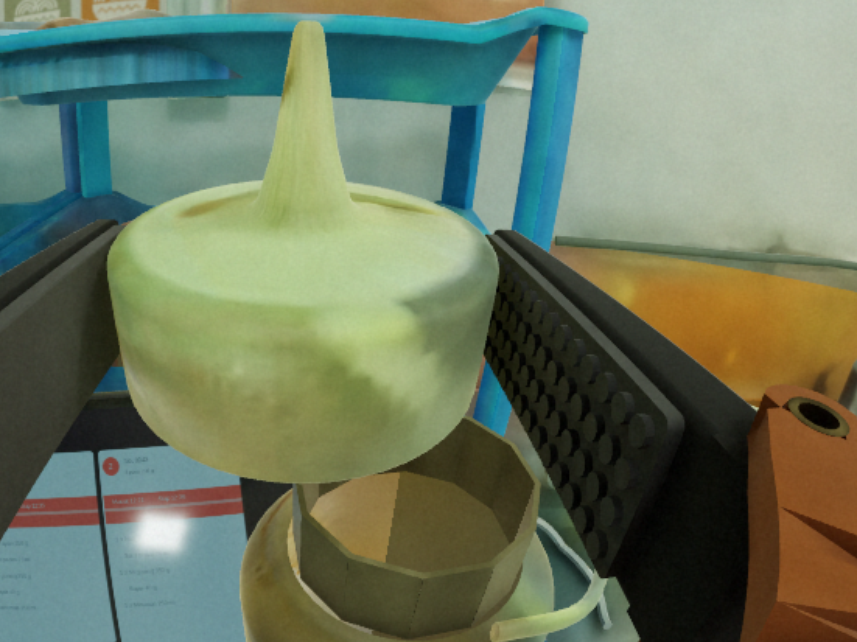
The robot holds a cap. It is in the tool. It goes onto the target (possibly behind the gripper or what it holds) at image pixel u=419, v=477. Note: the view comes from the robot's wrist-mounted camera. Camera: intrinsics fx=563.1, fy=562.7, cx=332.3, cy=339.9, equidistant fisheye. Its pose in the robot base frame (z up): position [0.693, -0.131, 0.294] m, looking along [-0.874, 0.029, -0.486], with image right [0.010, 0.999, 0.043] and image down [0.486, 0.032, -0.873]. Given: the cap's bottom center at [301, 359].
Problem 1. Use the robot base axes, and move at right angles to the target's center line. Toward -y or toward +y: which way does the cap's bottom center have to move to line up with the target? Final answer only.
+y

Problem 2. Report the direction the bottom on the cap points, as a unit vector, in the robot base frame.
[-0.06, 0.00, -1.00]

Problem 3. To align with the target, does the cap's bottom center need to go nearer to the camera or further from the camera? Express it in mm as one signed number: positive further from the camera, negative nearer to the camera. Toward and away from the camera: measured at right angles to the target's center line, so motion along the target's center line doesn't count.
+7.0

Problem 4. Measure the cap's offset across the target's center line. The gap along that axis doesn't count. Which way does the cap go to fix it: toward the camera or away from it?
Away from the camera, 7.0 mm.

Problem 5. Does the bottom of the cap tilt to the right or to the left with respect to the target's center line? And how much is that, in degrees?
0.2° left

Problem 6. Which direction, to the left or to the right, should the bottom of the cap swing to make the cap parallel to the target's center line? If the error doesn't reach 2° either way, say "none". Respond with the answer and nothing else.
none

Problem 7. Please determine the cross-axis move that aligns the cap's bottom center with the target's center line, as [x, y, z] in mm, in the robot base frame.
[-3.8, 27.1, 0.0]

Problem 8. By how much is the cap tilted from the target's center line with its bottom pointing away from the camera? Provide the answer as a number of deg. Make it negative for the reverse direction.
+3.2

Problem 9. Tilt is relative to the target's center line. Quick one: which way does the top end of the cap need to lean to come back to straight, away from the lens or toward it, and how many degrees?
Away from the lens, 3.2°

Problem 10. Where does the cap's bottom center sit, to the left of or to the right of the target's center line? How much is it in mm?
26.5 mm left

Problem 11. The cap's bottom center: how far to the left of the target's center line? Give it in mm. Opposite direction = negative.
+26.5

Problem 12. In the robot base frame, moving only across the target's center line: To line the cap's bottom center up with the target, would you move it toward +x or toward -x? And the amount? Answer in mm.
3.8 mm -x

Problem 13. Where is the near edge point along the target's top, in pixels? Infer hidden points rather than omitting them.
[420, 578]

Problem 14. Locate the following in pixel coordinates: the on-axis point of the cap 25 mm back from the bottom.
[303, 233]

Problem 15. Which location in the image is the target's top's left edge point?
[293, 465]

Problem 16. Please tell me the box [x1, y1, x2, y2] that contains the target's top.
[292, 404, 540, 578]

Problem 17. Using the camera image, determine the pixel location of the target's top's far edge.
[417, 404]

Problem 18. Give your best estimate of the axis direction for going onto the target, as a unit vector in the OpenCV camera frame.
[-0.04, 0.87, 0.49]

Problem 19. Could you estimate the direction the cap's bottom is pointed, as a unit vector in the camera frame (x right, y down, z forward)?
[-0.04, 0.85, 0.53]

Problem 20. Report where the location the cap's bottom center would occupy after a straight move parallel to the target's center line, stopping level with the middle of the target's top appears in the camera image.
[299, 487]

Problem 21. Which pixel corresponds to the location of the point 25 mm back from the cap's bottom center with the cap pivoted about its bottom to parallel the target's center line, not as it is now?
[304, 230]

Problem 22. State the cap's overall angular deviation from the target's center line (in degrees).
3.2
